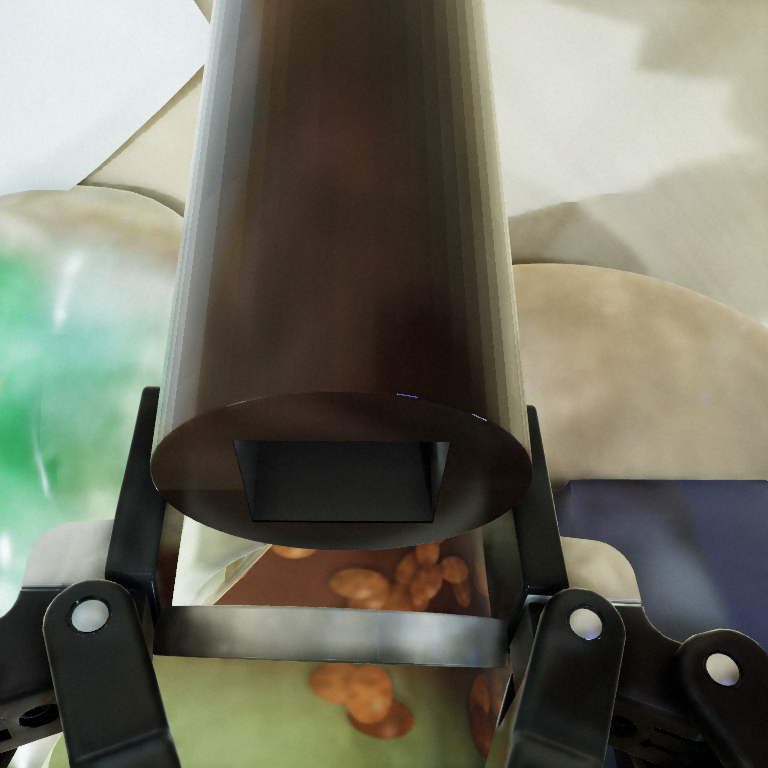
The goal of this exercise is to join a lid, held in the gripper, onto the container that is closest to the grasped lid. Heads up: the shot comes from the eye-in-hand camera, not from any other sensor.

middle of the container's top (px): (342, 485)
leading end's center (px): (333, 616)
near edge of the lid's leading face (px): (331, 607)
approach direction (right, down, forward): [-0.01, -0.86, 0.51]
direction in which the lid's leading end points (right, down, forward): [0.03, -0.96, 0.29]
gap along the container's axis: 11 mm
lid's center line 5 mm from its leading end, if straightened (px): (332, 647)
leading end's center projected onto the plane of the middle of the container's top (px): (334, 549)
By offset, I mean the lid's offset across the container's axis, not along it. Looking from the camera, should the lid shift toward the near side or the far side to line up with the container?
Near side
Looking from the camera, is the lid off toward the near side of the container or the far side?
Far side
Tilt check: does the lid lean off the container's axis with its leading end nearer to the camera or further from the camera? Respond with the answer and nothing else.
nearer
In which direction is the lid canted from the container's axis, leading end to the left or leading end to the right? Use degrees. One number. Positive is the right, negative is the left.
1.7
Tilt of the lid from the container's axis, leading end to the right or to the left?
right
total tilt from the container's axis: 13.8 degrees
